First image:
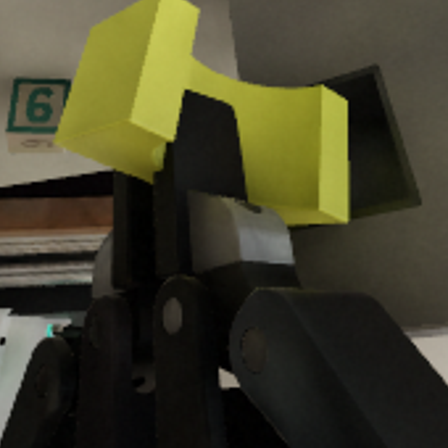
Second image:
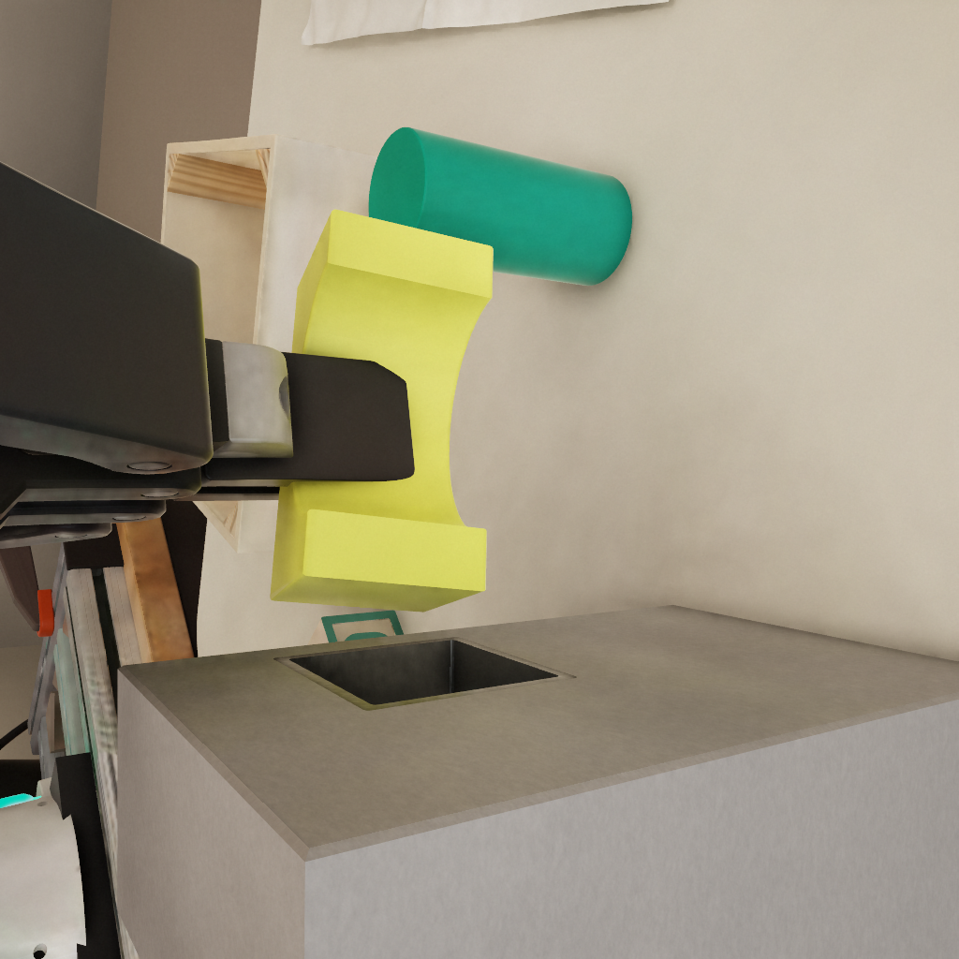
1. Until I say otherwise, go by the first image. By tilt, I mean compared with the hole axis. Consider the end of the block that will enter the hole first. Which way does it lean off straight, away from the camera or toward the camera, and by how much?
Toward the camera, 17°
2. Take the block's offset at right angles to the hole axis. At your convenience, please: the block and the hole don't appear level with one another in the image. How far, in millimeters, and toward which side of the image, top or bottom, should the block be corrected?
Toward the top, 8.1 mm
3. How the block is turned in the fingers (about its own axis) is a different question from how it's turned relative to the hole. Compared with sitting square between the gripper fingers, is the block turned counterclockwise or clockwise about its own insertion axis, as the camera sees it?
Clockwise
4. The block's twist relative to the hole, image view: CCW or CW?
CW
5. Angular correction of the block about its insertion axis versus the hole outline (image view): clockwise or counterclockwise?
counterclockwise
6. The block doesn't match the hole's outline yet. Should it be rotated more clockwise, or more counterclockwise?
It should be rotated more counterclockwise.
